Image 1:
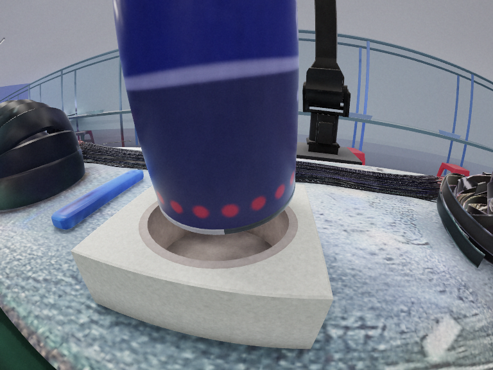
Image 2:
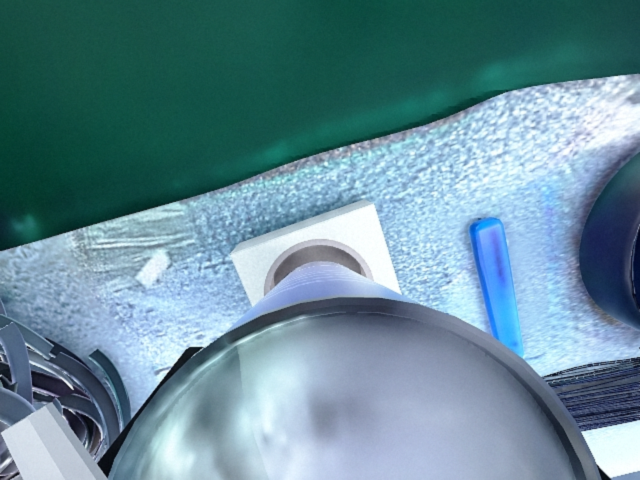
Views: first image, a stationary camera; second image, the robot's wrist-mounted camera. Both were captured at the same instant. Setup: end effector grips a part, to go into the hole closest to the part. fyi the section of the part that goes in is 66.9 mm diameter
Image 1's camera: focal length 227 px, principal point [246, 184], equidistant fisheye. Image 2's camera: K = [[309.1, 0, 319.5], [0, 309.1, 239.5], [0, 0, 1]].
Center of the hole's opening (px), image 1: [217, 215]
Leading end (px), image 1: [225, 184]
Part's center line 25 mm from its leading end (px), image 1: [219, 137]
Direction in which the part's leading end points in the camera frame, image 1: [0.06, 0.82, 0.57]
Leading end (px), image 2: [321, 312]
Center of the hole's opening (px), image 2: [319, 293]
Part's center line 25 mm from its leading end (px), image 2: [323, 321]
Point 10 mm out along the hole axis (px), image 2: [320, 299]
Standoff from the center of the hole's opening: 13 mm
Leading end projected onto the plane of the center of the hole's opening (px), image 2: [320, 304]
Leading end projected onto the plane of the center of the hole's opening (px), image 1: [225, 208]
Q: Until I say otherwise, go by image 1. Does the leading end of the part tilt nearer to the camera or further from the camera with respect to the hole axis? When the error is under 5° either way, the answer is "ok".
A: Further
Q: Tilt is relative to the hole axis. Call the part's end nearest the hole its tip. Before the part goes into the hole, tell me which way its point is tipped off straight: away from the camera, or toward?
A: Away
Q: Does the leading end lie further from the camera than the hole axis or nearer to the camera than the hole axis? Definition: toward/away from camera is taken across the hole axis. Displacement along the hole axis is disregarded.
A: Further
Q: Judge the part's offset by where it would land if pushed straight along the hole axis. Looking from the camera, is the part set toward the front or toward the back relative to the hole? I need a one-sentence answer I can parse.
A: It is set toward the back.
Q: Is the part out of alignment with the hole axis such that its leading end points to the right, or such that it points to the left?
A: Right
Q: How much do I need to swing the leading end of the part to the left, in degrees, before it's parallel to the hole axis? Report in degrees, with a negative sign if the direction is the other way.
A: +7
